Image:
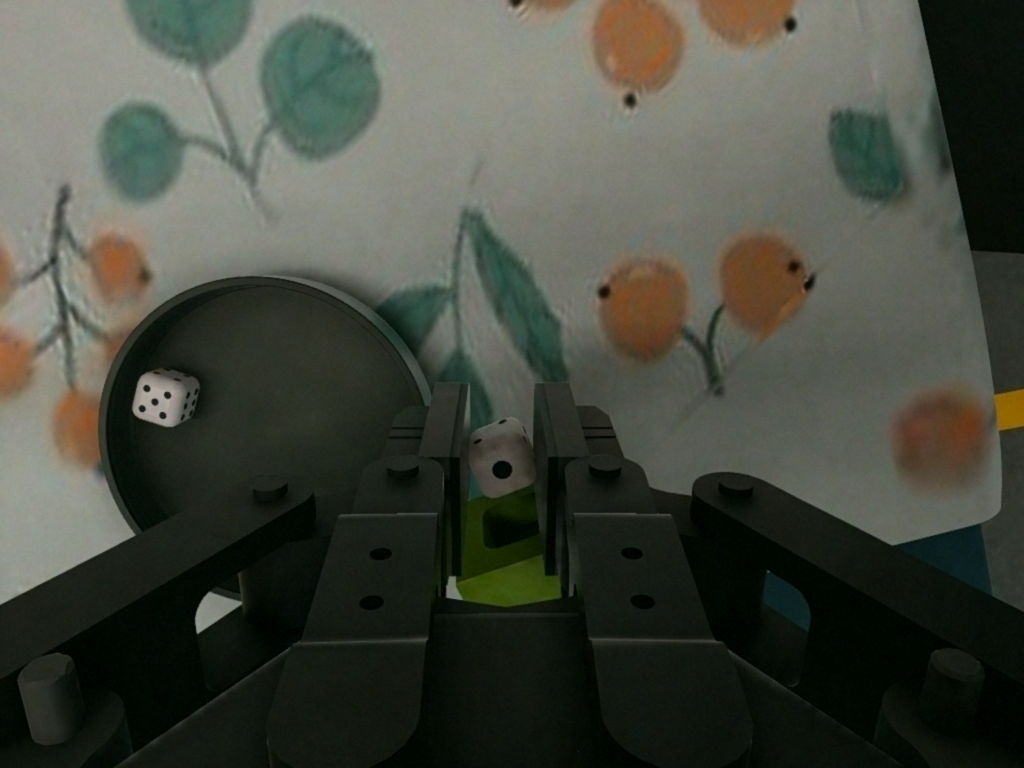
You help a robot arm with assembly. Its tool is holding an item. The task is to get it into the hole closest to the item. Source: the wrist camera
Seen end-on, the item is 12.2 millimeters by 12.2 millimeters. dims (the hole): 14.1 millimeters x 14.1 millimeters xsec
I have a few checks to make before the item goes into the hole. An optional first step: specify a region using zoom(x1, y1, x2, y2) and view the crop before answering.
zoom(420, 400, 600, 580)
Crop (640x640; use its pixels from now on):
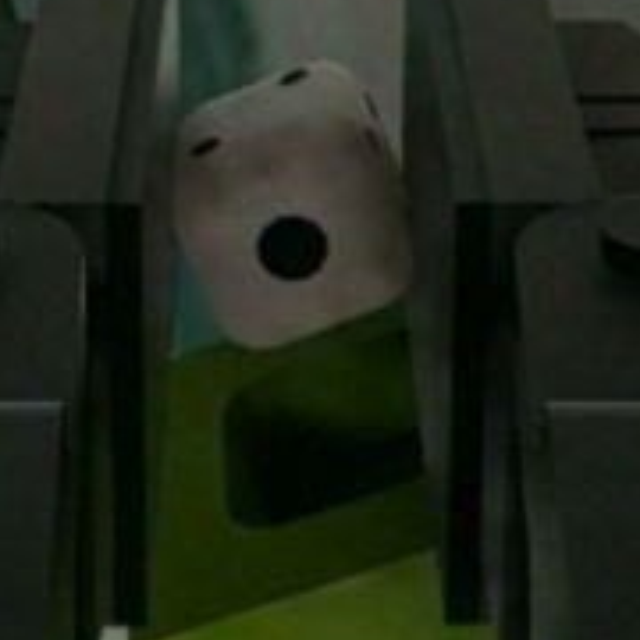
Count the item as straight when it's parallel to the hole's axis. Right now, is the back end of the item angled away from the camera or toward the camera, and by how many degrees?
Away from the camera, 10 degrees
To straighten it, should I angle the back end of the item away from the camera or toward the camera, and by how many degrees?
Toward the camera, 10 degrees
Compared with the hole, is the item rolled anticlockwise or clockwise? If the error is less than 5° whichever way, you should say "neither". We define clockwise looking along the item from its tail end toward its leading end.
neither
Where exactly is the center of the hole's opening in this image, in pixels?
(337, 424)
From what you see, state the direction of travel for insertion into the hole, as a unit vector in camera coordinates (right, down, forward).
[0.35, 0.82, 0.46]
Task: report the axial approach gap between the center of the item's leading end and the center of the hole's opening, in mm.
6.4 mm
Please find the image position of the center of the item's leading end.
(333, 293)
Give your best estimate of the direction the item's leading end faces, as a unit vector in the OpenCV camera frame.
[0.39, 0.87, 0.30]
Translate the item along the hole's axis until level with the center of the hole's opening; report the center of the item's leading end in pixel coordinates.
(371, 376)
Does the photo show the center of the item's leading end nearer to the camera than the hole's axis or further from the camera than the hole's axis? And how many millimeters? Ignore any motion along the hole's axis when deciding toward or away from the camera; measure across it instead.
further, 2.8 mm
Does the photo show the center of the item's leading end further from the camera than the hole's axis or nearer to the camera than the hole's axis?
further
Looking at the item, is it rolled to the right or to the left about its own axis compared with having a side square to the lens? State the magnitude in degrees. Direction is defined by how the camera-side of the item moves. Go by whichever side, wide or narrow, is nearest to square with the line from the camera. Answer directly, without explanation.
left, 9°
